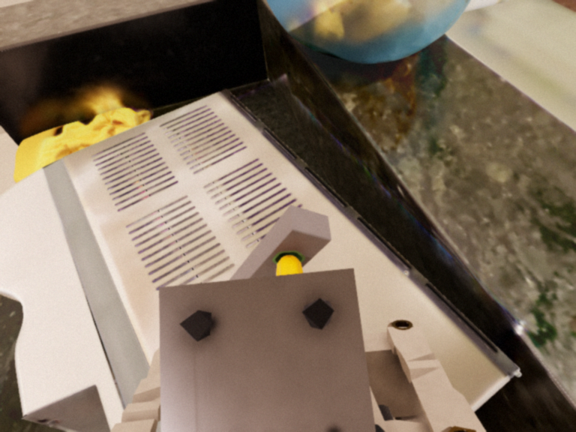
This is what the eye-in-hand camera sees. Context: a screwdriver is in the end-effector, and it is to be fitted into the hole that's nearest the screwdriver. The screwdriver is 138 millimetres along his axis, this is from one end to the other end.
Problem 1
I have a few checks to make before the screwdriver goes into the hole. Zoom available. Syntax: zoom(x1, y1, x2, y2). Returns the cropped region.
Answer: zoom(220, 210, 320, 310)
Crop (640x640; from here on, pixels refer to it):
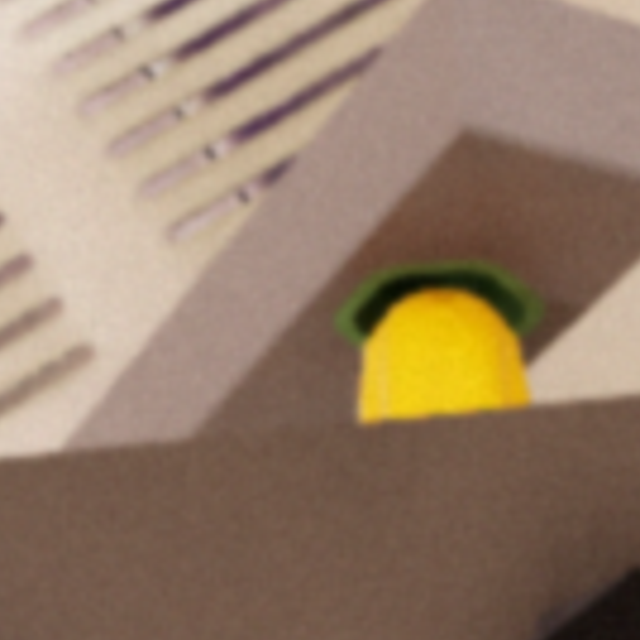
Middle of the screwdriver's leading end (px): [439, 317]
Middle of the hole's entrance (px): [439, 315]
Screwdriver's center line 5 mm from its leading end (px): [442, 368]
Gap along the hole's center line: 2 mm
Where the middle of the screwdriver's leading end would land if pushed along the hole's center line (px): [437, 291]
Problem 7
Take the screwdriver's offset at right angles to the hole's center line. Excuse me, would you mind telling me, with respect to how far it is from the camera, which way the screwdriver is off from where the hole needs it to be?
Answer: Too near the camera
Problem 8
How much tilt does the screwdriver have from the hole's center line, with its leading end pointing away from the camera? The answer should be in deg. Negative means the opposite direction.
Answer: 4
